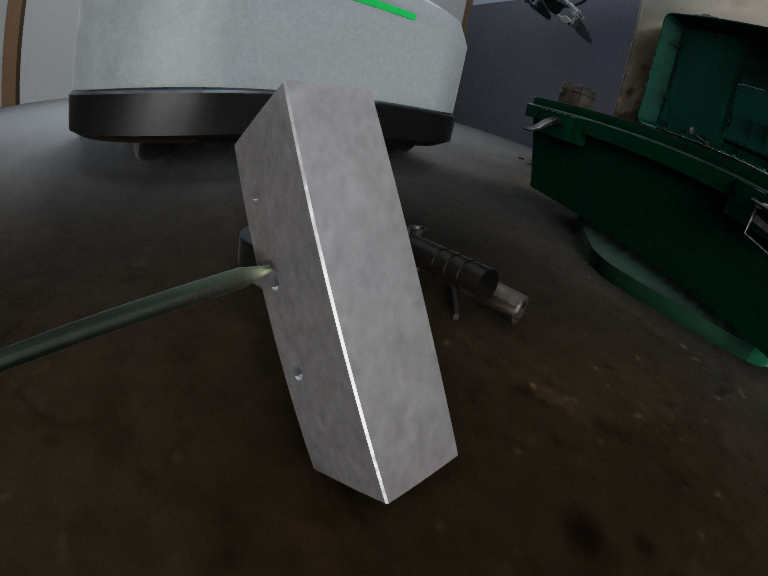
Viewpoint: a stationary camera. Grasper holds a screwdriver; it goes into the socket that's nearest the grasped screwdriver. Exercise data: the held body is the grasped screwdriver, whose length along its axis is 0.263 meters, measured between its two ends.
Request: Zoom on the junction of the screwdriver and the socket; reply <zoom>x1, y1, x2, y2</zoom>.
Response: <zoom>150, 210, 280, 340</zoom>
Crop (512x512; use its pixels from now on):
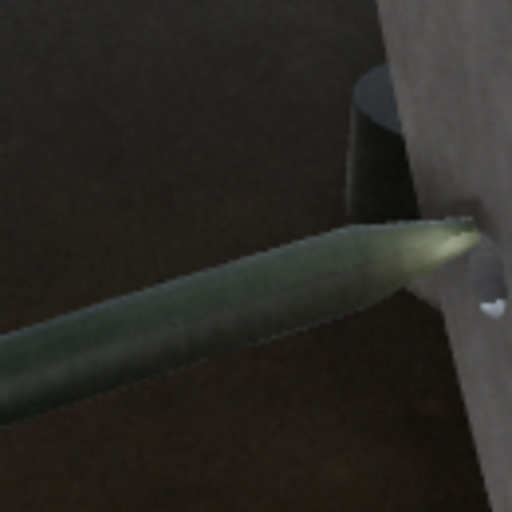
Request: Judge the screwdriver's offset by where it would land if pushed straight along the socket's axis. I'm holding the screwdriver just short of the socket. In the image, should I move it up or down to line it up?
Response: down
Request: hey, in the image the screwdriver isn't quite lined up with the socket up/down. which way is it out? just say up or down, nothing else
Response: up
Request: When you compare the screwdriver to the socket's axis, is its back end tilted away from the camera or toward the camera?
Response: Away
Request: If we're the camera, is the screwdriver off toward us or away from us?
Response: toward us
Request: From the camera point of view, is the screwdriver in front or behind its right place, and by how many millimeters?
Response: In front, 5 mm
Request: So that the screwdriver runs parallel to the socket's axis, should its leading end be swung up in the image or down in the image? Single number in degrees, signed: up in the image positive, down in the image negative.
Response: -5
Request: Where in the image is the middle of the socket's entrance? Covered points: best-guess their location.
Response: (487, 275)
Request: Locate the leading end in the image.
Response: (474, 231)
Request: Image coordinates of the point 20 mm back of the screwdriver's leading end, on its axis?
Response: (209, 314)
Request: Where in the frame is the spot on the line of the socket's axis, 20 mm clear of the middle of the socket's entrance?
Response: (237, 329)
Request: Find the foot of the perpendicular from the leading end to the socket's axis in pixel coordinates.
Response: (454, 281)
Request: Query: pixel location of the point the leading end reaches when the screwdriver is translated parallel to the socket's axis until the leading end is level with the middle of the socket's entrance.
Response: (508, 225)
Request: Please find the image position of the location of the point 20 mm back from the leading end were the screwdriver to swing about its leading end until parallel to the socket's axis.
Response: (209, 285)
